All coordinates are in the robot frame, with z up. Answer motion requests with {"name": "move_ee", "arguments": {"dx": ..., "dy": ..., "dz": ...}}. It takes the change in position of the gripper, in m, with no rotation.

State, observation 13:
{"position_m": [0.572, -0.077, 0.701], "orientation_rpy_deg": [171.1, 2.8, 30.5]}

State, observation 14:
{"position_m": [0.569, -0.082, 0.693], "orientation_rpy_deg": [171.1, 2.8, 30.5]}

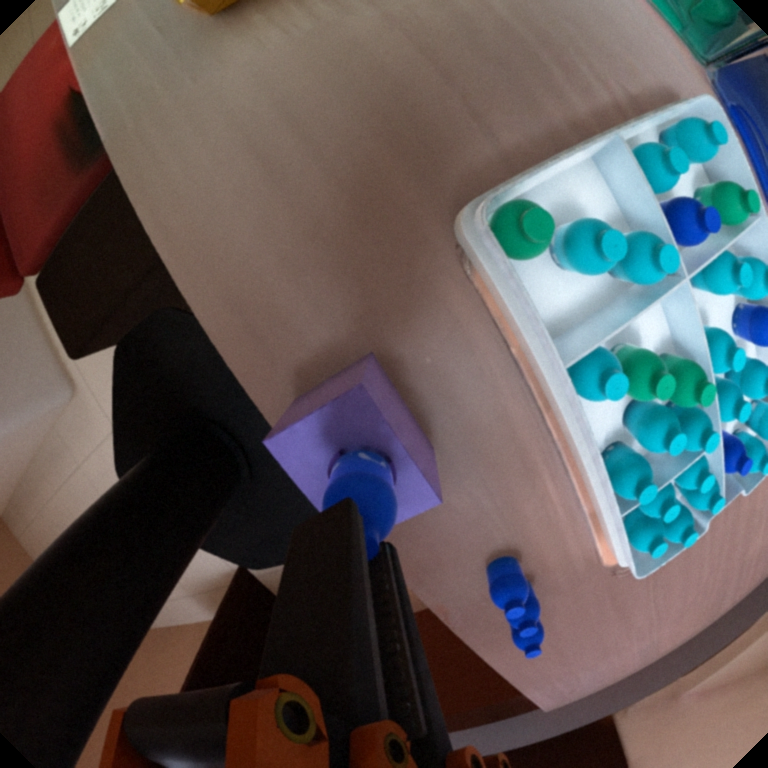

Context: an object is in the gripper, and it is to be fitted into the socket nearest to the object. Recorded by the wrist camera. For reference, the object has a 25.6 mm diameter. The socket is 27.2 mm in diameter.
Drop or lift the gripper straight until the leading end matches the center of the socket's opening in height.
{"name": "move_ee", "arguments": {"dx": 0.000, "dy": 0.000, "dz": -0.001}}
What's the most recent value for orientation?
[171.1, 2.8, 30.5]
